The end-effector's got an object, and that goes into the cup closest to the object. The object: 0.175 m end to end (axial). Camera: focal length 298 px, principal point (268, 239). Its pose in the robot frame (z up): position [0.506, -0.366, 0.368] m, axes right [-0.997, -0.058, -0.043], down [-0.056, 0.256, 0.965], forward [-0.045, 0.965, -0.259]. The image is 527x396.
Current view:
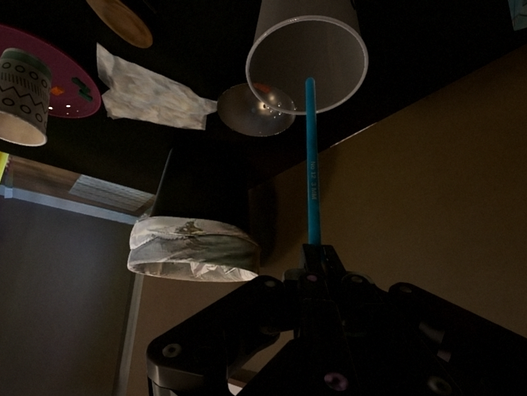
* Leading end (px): (310, 81)
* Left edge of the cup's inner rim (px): (249, 78)
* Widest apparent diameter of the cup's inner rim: 117 px
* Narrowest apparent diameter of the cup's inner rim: 91 px

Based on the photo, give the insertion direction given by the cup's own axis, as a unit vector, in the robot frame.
[0.00, 0.00, -1.00]
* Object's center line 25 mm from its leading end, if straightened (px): (310, 107)

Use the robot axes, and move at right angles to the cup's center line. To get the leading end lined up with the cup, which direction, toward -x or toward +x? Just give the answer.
+x

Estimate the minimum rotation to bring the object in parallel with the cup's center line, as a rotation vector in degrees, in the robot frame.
[-12, -1, 0]

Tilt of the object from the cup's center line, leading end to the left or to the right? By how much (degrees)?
1 degree left

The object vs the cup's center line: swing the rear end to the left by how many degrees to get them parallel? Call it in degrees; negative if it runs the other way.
+1
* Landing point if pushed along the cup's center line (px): (310, 75)
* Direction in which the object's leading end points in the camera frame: [0.05, -0.89, 0.46]

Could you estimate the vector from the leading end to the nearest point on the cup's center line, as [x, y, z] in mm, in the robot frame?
[3.7, 0.8, 0.0]

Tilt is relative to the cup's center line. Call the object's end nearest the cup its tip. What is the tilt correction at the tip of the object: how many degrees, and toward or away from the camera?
12° toward the camera

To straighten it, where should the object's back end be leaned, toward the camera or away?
It should be leaned away from the camera.
